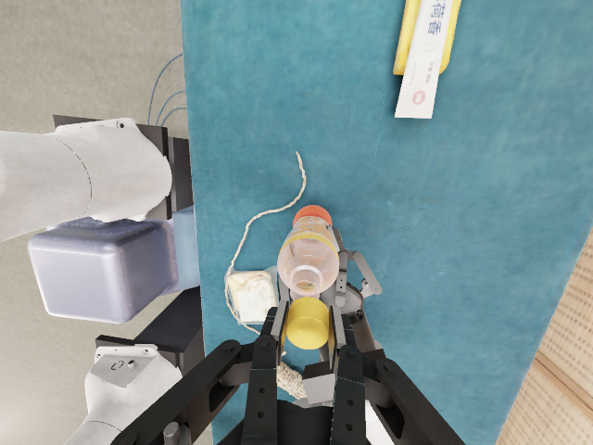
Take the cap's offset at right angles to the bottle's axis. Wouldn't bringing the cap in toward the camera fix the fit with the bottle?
Yes
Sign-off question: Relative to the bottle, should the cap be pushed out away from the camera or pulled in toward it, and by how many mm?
In toward the camera, 4.0 mm
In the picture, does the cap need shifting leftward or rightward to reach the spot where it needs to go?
It needs shifting leftward.
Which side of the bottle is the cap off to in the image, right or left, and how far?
Right, 4.2 mm
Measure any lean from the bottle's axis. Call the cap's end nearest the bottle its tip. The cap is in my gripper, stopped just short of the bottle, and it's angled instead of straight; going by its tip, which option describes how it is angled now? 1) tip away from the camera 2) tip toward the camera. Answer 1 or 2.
2
